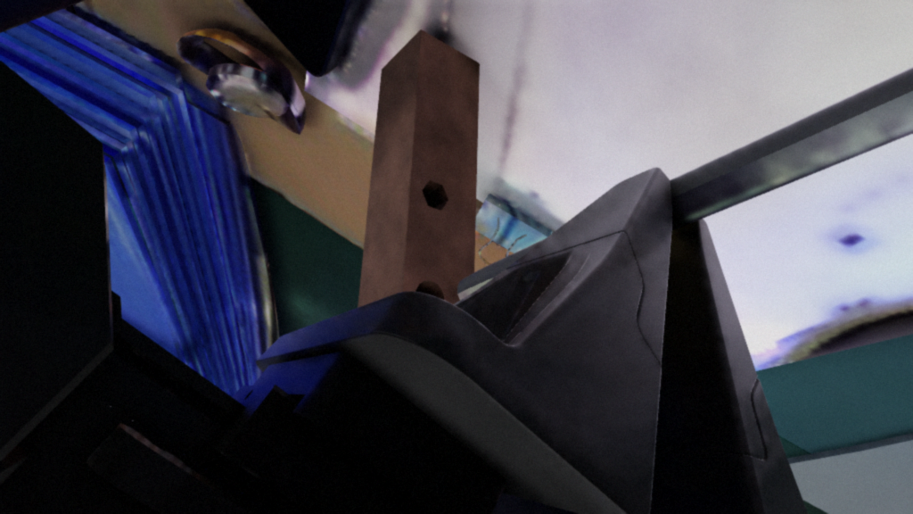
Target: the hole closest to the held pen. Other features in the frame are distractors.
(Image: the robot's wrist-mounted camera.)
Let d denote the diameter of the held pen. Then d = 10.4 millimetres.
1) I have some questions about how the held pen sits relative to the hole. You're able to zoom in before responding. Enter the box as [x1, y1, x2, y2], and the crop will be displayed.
[400, 270, 510, 380]
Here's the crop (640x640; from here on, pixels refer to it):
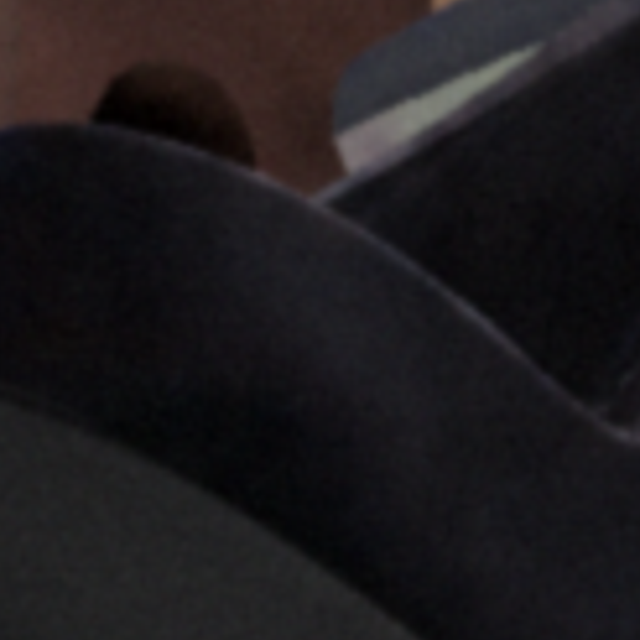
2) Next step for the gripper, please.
Swing the held pen's back end 4.8 degrees down in the image, pivoting on its leading end. Shift the held pen 2.3 mm up in the image and 0.8 mm toward the camera. Then guide it straight in.
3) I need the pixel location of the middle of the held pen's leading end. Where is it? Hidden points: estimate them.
(393, 138)
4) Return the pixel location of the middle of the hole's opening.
(173, 158)
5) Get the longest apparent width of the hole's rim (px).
204 px
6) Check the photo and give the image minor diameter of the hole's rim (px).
162 px
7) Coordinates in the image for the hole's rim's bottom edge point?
(202, 258)
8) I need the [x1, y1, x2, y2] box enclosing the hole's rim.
[88, 59, 254, 260]
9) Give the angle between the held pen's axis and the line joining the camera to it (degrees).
40.6 degrees
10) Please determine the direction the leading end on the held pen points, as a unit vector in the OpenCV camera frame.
[-0.58, 0.31, 0.75]
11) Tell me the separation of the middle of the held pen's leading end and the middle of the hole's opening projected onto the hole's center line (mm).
17.6 mm
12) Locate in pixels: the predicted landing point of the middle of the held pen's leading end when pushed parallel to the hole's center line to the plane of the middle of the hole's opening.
(196, 195)
